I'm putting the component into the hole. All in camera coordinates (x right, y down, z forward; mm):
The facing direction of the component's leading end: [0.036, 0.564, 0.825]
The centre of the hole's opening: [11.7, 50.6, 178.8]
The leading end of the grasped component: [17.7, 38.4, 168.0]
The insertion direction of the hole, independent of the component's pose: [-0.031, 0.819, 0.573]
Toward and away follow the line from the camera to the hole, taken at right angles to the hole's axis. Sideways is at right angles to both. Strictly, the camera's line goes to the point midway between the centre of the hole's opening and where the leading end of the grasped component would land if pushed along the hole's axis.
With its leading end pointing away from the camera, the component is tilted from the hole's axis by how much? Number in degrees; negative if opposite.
21

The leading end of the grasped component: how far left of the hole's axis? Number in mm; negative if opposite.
-5.8

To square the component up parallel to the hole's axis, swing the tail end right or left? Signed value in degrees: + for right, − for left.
0

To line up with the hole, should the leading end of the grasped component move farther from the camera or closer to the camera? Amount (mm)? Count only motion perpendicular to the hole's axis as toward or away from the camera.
0.9 mm farther
